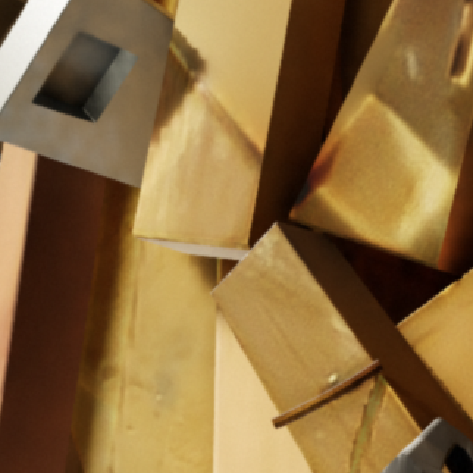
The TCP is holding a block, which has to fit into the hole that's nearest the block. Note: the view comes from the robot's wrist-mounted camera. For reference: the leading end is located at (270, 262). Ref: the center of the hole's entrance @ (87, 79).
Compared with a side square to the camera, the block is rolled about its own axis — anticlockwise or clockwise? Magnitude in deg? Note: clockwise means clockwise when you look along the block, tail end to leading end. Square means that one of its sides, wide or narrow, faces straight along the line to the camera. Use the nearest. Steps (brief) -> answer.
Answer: Across its leading end, its midline runs from (237, 297) to (304, 226)
Square to the camera, that would run from (223, 290) to (315, 236)
So it's rolled about 27° anticlockwise
Answer: Anticlockwise, 27°

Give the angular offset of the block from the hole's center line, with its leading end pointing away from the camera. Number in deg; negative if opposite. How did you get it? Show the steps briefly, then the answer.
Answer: If it were straight, the block would be seen about 56° from end-on
It's seen about 54° from end-on
Its tail end leans 56 - 54 = 2° nearer to the camera, so its leading end points further from the camera
Answer: +2

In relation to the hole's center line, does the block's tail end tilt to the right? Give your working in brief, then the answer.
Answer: Leading end at (270, 262)
50 mm back along its center line: (325, 351)
If it were straight, that would be at (340, 341)
The difference has a component of 18.1 px to the left
At about 2.55 px/mm, that's 18.1 / 2.55 = 7.1 mm
Its tail end leans asin(7.1 / 50) = 8° that way, so its leading end points to the right
Answer: No

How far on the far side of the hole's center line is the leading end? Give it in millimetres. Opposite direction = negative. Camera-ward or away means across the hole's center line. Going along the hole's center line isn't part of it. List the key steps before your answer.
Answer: Leading end at (270, 262), hole at (87, 79)
Gap along the axis ≈ 152.2 mm
Pushed straight in, it lands at (109, 84)
Its miss has a component of 17.2 px further from the camera
Scale that way ≈ 1.86 px/mm
Offset = 17.2 / 1.86 = 9.2 mm
Answer: +9.2
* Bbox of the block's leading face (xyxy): [209, 221, 327, 299]
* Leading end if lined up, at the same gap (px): (248, 264)
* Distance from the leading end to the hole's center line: 11.6 mm
